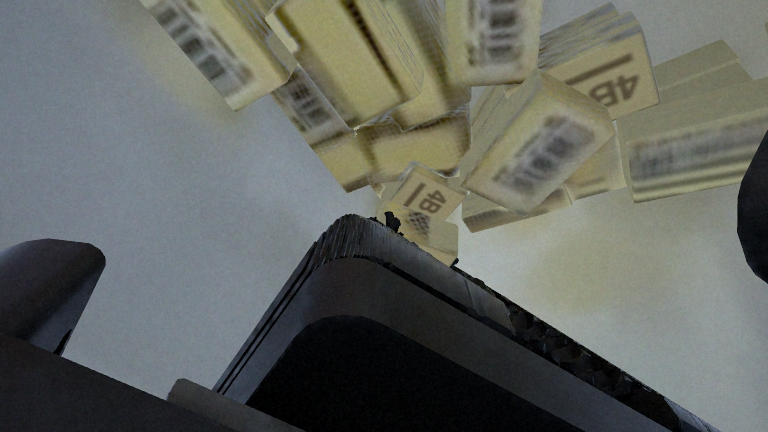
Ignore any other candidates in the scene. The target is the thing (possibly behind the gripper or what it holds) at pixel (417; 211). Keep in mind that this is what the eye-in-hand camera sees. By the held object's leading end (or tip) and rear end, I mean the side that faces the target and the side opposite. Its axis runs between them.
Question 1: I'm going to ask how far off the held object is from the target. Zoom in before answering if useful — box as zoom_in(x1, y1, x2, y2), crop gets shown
zoom_in(300, 130, 490, 320)
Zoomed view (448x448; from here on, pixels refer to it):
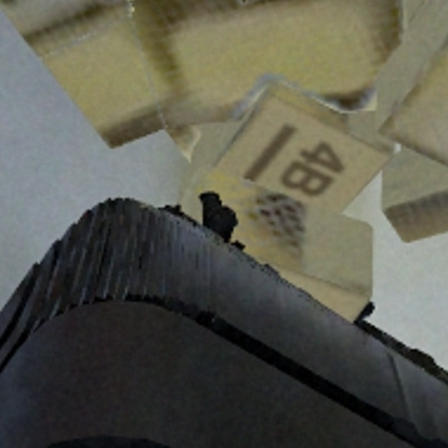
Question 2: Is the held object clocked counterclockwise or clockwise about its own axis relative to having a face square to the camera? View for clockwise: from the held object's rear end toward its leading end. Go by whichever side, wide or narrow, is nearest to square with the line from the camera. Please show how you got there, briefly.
Across its leading end, its midline runs from (154, 249) to (317, 304)
Square to the camera, that would run from (149, 265) to (324, 289)
So it's rolled about 16° clockwise
So: clockwise
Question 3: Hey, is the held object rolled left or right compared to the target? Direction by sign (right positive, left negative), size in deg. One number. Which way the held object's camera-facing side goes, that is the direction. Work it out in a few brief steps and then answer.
Across its leading end, its midline runs from (154, 249) to (317, 304)
Matched to the target, that would run from (158, 242) to (312, 310)
So it's rolled about 7° left
So: -7
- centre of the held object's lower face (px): (236, 277)
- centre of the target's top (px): (278, 192)
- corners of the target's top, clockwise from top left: (269, 91), (399, 156), (285, 278), (168, 225)
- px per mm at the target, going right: 7.7
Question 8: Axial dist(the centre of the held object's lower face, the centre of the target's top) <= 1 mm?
no
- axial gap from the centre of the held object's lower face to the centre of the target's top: 15.5 mm
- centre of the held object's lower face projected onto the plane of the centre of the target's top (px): (250, 188)
